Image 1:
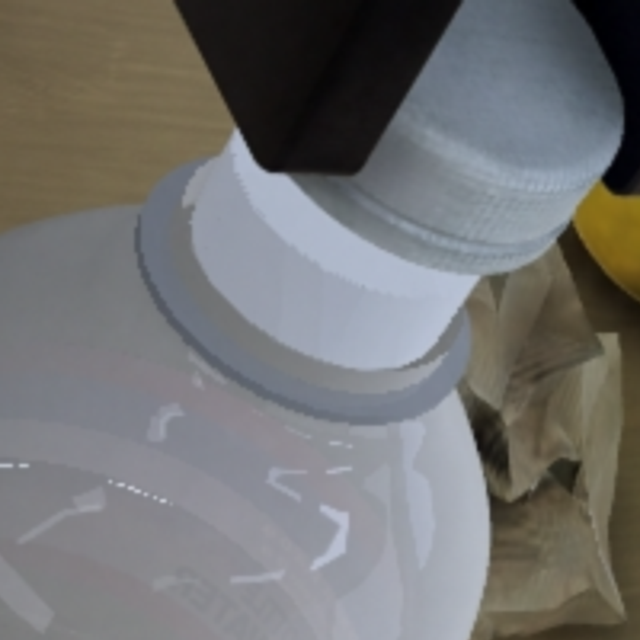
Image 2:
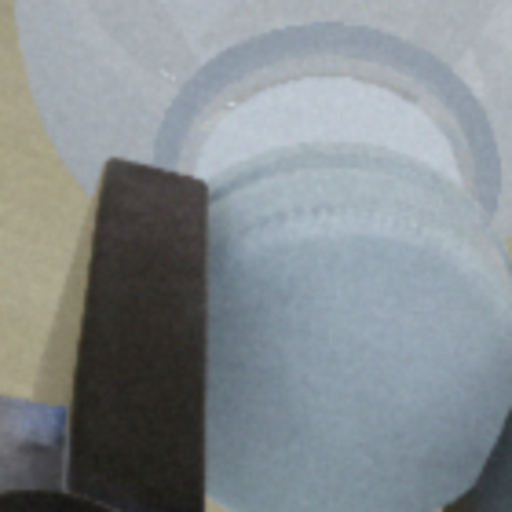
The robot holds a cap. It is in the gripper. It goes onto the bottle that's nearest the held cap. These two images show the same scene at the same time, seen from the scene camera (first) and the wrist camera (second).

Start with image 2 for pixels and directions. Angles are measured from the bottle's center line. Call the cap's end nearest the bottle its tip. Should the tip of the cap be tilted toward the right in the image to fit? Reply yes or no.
yes
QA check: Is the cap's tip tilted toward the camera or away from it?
The tip is tilted 5° away from the camera.
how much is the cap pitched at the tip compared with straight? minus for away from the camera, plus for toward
-5°
